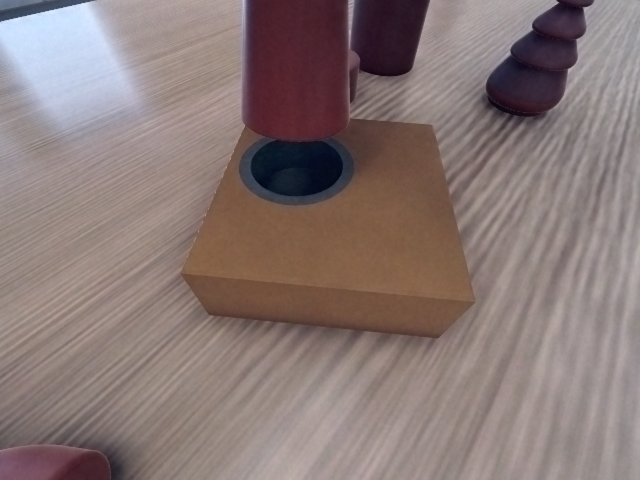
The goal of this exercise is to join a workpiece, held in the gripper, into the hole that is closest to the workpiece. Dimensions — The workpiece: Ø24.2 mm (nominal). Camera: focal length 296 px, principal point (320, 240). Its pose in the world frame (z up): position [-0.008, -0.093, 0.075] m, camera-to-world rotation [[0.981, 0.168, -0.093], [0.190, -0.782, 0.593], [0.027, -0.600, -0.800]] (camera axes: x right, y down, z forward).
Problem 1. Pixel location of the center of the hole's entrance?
(297, 163)

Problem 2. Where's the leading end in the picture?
(296, 116)

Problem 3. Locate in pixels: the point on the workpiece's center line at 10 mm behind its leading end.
(296, 67)

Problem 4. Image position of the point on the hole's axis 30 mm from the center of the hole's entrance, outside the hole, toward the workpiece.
(291, 40)

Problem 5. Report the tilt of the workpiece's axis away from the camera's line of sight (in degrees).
67

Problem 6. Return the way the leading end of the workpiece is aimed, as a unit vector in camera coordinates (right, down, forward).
[-0.06, 0.70, 0.71]

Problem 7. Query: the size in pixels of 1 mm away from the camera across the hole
2.3

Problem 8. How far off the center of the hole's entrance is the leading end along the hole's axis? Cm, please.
1.62 cm

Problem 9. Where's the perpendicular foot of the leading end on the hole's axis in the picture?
(294, 107)

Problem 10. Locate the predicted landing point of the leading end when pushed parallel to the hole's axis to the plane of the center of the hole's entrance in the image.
(298, 172)

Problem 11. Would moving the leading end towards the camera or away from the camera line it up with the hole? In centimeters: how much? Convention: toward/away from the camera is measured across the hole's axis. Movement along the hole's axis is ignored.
0.38 cm away

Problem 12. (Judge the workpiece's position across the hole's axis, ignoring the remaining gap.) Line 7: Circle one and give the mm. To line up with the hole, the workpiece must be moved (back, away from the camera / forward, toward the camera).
Back, away from the camera, 3.8 mm

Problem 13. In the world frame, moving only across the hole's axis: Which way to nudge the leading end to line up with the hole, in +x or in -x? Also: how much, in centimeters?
0.12 cm -x

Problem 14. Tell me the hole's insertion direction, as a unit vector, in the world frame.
[0.00, 0.00, -1.00]

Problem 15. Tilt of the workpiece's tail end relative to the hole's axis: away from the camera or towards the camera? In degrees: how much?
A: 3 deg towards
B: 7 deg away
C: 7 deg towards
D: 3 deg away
B

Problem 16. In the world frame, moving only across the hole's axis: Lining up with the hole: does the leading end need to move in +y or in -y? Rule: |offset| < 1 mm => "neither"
+y

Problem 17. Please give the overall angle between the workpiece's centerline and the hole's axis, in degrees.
8
